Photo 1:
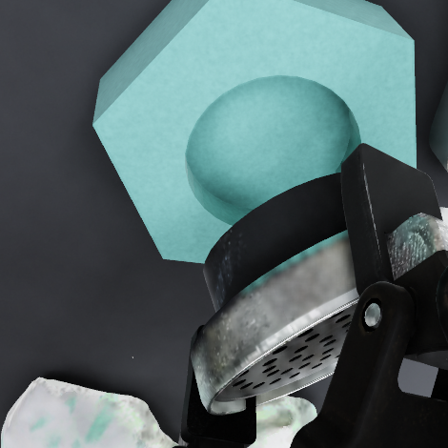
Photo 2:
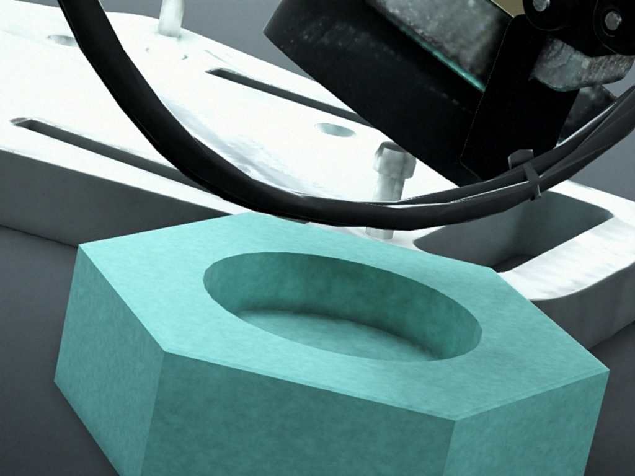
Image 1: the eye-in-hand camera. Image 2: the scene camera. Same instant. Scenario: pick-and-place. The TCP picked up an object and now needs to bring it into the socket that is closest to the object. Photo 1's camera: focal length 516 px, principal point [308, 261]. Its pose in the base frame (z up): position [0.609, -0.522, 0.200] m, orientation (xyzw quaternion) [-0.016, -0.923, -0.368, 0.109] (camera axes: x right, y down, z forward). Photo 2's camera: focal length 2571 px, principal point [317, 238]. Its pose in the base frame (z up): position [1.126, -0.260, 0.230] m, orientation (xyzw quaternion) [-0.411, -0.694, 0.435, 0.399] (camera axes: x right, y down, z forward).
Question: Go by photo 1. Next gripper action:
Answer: Swing the object's tail end 11 degrees to the left and 25 degrees toward the viewer, pivoting on its leading end. Move the object 3.2 mm away from the viewer. Then slide it straight in.
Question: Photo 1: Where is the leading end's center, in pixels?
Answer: [297, 235]
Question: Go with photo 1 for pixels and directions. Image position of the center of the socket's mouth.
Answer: [275, 162]
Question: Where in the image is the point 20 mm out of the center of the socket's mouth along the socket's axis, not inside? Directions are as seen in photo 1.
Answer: [285, 193]
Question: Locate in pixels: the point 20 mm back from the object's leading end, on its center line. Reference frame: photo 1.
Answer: [327, 290]
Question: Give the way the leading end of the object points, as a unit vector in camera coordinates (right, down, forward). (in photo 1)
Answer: [-0.45, -0.83, 0.33]
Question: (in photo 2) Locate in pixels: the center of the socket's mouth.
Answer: [342, 304]
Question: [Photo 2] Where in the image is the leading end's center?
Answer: [369, 113]
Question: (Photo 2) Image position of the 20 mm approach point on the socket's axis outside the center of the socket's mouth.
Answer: [360, 224]
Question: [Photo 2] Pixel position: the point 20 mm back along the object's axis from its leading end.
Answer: [422, 43]
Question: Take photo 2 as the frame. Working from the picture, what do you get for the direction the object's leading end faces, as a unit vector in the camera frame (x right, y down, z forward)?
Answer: [-0.60, 0.79, 0.11]
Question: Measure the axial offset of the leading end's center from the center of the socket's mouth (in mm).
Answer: 46.4
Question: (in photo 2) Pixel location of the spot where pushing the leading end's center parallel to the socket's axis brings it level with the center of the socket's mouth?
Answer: [329, 301]
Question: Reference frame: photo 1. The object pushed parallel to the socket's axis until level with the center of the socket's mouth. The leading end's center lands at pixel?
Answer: [272, 155]
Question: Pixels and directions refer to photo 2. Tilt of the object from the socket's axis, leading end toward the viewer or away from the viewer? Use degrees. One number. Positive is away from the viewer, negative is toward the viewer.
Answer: -11
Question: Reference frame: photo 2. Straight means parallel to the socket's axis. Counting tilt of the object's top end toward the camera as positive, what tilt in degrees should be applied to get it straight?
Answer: 11°
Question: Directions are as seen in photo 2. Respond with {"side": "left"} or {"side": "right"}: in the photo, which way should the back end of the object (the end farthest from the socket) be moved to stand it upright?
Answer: {"side": "left"}
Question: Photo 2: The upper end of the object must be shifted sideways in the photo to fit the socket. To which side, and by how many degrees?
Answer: Left, 25°
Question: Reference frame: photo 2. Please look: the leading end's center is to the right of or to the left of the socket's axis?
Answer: left
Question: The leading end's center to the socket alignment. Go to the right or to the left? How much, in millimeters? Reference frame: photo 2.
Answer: 3.3 mm right
